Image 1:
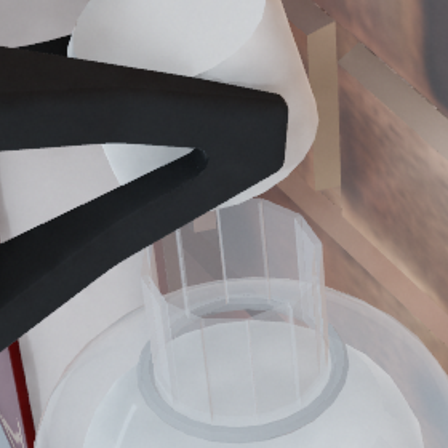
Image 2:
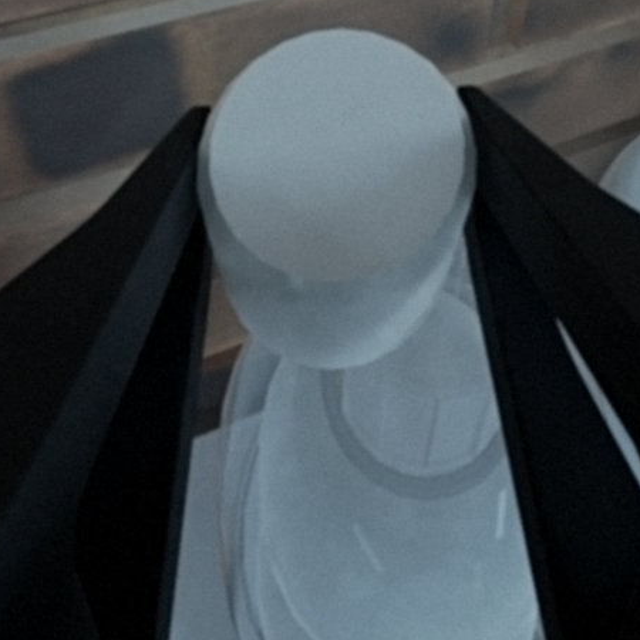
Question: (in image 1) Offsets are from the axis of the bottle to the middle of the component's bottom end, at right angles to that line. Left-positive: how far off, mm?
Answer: 1 mm
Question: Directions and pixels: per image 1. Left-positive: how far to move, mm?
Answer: -1 mm
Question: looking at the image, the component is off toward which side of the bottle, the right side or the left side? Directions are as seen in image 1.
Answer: the left side
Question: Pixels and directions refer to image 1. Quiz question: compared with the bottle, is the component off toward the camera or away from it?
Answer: Away from it
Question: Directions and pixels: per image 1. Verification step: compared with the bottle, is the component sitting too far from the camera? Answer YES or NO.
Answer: YES
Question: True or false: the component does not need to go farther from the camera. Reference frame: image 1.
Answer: True
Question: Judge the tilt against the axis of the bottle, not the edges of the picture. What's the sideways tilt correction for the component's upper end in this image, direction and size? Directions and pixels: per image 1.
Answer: Right, 12°
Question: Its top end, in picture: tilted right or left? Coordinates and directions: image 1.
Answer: left
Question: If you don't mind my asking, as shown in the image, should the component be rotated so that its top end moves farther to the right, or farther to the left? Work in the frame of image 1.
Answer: Its top end should move 12° farther to the right.
